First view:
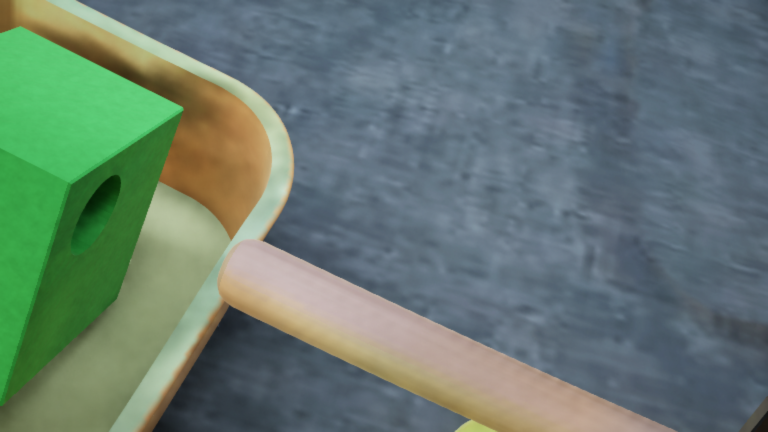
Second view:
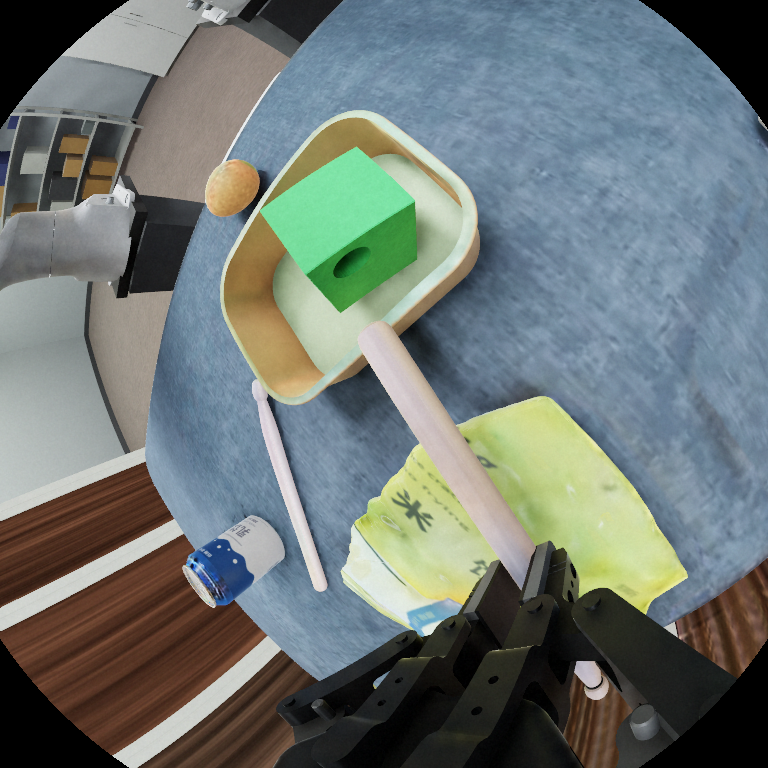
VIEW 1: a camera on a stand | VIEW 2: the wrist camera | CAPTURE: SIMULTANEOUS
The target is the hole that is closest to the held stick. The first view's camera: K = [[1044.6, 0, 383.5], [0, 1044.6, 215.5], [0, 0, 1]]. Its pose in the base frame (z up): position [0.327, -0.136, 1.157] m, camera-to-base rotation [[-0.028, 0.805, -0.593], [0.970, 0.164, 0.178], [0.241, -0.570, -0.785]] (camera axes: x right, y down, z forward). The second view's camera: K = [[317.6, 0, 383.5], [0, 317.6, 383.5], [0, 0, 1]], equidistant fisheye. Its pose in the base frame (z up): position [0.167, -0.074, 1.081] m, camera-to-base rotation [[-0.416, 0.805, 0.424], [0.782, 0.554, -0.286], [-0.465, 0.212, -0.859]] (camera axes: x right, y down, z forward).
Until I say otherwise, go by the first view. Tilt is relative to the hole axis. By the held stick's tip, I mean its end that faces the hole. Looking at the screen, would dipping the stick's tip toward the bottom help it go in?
No
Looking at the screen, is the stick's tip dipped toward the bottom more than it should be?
Yes
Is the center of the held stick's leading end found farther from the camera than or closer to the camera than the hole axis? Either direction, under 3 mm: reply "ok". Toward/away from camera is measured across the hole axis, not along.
closer
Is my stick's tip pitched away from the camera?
Yes.
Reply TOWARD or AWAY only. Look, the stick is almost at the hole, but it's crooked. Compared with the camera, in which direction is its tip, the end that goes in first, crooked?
AWAY
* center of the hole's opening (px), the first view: [96, 215]
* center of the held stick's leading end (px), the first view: [227, 264]
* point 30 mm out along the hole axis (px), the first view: [213, 274]
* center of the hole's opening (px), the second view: [352, 262]
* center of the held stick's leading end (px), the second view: [369, 328]
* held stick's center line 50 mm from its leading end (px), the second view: [440, 434]
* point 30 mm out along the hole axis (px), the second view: [389, 310]
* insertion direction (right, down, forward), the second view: [-0.58, -0.81, 0.11]
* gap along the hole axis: 34 mm
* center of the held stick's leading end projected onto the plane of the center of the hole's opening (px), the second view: [324, 268]
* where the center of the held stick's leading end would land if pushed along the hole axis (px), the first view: [83, 191]
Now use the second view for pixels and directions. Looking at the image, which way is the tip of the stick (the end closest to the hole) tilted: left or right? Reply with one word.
right
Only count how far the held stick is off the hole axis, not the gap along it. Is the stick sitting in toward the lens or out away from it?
in
